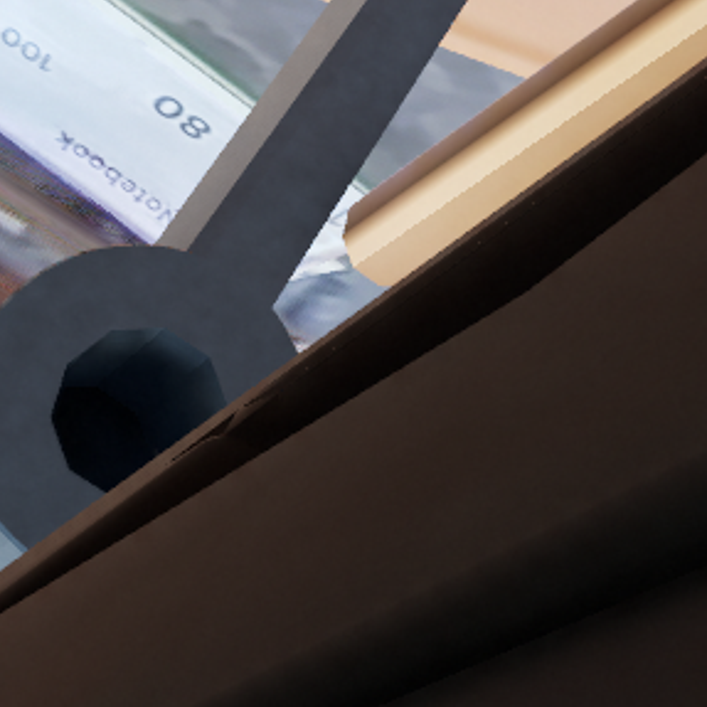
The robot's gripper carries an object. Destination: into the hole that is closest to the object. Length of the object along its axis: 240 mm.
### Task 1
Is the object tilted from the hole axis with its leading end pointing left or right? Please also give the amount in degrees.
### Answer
Left, 7°

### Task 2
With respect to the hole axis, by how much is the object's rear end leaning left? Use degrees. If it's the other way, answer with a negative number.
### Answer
-7

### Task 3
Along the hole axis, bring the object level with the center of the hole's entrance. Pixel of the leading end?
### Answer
(261, 333)

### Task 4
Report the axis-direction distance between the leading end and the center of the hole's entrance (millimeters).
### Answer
26.7 mm

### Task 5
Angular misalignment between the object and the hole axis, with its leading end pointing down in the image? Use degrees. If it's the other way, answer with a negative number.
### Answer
5

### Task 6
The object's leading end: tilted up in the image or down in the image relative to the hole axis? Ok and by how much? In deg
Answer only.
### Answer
Down, 5°

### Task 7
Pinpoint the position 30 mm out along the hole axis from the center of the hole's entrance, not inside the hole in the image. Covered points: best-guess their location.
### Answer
(265, 318)

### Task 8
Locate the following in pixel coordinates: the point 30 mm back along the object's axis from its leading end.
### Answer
(632, 71)

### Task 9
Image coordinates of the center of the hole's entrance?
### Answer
(140, 412)

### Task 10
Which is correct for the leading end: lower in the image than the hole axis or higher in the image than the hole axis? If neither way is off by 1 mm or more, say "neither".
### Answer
Higher

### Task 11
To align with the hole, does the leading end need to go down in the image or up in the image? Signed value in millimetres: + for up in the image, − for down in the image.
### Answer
-5.6

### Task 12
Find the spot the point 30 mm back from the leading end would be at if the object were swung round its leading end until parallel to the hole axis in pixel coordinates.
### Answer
(561, 111)

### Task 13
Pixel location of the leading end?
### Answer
(383, 242)

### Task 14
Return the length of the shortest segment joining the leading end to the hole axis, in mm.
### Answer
9.0 mm
